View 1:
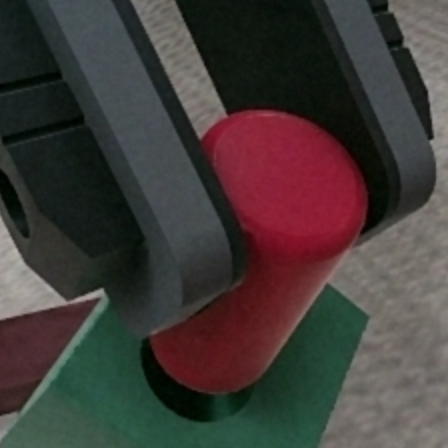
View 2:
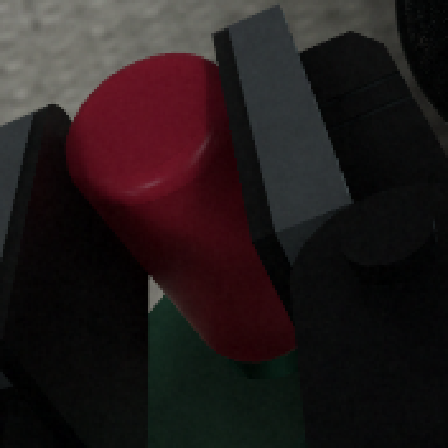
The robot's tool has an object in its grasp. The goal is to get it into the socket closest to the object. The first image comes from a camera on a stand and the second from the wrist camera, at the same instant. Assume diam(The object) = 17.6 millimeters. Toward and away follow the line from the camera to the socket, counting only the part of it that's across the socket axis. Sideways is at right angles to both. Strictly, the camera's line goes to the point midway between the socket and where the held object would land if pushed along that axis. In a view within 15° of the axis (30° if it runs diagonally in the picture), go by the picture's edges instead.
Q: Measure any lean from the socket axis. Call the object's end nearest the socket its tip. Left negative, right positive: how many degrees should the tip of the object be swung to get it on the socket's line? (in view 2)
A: 5°
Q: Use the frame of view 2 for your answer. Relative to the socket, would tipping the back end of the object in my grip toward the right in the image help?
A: No
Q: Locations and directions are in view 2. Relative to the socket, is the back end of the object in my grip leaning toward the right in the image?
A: Yes
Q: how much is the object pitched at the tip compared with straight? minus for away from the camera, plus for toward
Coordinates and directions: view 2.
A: -14°
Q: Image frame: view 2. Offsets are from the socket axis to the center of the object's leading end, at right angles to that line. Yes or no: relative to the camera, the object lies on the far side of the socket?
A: No
